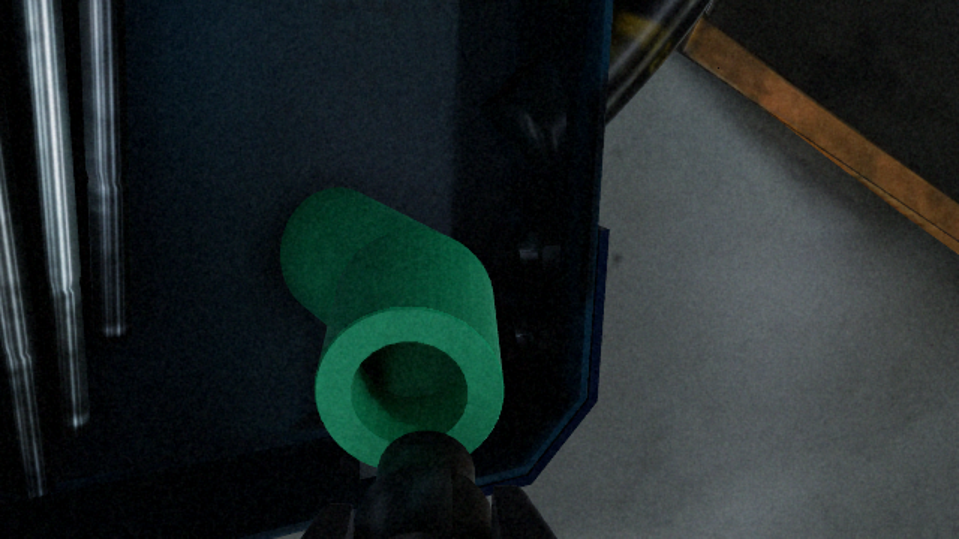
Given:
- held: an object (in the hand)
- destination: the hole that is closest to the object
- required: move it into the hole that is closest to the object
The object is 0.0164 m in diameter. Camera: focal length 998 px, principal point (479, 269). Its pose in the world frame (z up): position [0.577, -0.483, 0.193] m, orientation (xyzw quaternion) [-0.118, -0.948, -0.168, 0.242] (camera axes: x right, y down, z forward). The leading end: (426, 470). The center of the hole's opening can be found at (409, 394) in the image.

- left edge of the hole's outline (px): (350, 391)

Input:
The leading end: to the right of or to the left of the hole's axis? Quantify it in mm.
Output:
right, 2.8 mm

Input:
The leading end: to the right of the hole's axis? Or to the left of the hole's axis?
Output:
right
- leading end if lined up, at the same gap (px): (403, 485)

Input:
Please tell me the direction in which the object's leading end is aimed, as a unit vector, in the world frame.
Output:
[-0.48, 0.01, -0.88]

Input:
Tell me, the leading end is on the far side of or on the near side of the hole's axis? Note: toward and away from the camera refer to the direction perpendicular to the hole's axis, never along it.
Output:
near side

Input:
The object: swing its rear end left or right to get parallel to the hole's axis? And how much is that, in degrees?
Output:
0 degrees
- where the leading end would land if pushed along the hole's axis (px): (428, 380)
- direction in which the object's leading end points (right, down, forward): [-0.03, -0.37, 0.93]

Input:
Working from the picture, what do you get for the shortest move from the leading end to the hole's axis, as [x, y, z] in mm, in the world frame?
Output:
[2.9, 1.8, -1.6]
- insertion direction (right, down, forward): [-0.03, -0.38, 0.92]

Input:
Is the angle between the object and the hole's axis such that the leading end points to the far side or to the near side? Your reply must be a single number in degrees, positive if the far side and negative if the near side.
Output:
+1

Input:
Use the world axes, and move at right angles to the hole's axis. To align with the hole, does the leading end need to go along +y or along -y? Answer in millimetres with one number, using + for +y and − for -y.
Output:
+1.8

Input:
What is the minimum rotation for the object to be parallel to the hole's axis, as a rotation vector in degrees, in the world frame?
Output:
[-1, 0, 0]
